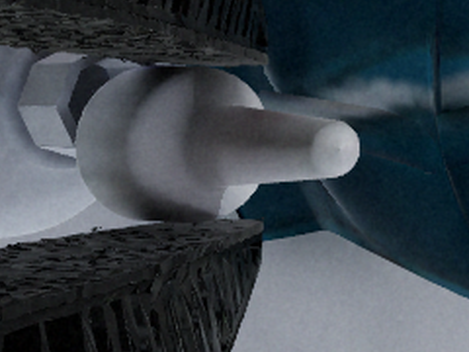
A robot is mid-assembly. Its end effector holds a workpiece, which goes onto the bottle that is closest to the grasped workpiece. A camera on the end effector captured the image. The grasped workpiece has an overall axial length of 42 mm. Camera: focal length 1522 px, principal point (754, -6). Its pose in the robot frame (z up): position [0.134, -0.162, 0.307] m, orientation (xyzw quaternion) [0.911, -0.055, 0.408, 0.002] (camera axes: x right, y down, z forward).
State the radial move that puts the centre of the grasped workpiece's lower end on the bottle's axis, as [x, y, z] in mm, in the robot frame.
[-1.9, 5.4, 0.0]

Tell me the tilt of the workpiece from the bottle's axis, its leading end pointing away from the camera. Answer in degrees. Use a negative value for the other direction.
-1

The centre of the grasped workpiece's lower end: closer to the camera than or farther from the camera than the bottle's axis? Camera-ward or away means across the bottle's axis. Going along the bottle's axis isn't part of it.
farther

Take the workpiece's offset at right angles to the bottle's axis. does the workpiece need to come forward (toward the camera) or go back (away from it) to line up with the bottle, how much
forward, 3.0 mm

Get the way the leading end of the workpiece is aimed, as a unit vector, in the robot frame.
[-0.02, -0.01, -1.00]

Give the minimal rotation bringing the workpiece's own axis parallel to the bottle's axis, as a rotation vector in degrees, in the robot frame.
[0, -1, 0]

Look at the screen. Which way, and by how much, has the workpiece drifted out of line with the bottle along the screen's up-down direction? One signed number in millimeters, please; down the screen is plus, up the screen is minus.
+4.9 mm

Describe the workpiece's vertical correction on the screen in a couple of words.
Move it up

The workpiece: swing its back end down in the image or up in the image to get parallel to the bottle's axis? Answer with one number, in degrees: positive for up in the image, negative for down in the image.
0
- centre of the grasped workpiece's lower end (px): (147, 142)
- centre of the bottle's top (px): (114, 102)
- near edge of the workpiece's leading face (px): (70, 140)
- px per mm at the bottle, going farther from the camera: 7.7
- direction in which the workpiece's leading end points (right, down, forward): [-0.75, 0.05, 0.66]
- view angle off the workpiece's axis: 27°

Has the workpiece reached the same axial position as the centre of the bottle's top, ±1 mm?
no
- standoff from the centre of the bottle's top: 0.0036 m
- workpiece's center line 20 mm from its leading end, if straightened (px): (228, 146)
